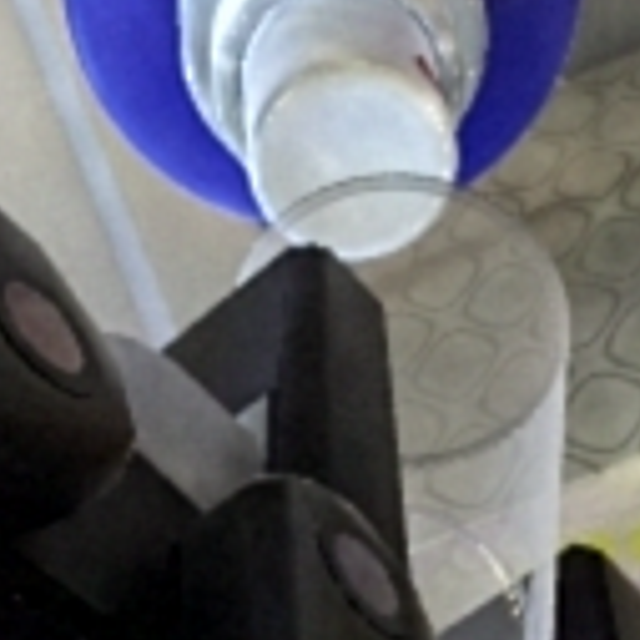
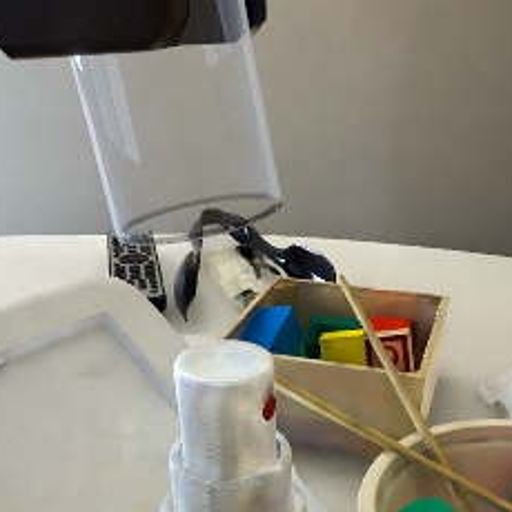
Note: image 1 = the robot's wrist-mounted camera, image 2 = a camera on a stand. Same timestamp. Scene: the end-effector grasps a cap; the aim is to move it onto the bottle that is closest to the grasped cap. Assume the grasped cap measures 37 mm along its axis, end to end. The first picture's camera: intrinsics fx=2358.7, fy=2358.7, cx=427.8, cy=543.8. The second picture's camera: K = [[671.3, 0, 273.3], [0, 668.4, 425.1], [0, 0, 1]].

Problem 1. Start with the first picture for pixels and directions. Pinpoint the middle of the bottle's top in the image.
(353, 164)
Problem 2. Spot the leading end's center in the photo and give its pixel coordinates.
(400, 325)
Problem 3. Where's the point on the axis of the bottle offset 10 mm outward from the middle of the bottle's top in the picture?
(360, 209)
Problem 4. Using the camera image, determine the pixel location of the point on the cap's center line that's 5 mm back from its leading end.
(396, 362)
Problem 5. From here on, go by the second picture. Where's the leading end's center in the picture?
(200, 219)
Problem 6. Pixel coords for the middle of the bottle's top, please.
(223, 358)
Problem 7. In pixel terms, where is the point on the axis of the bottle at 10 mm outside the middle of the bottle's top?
(221, 299)
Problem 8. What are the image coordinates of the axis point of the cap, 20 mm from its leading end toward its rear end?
(163, 55)
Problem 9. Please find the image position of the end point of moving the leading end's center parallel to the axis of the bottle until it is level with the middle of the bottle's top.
(209, 369)
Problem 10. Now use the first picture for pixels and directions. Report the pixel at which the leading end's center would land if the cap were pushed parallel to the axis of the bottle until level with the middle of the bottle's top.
(379, 209)
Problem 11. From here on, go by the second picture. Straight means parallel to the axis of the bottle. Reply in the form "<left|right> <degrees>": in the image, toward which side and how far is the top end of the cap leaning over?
left 9
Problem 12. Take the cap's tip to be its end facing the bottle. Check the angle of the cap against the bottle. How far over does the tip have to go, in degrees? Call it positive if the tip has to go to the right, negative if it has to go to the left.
-9°
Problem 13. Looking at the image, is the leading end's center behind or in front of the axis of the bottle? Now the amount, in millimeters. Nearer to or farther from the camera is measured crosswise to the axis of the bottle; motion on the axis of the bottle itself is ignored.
in front, 3 mm
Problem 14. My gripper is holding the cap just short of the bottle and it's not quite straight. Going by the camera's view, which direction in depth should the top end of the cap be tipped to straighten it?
Toward the camera
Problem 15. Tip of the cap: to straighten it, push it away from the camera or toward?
Away
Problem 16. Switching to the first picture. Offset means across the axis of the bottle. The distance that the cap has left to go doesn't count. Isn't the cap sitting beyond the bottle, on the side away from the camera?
Yes
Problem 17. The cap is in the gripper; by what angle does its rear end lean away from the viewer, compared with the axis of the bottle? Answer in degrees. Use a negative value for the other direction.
6
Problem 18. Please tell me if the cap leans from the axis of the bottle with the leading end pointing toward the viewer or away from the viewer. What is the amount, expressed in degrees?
toward, 6°
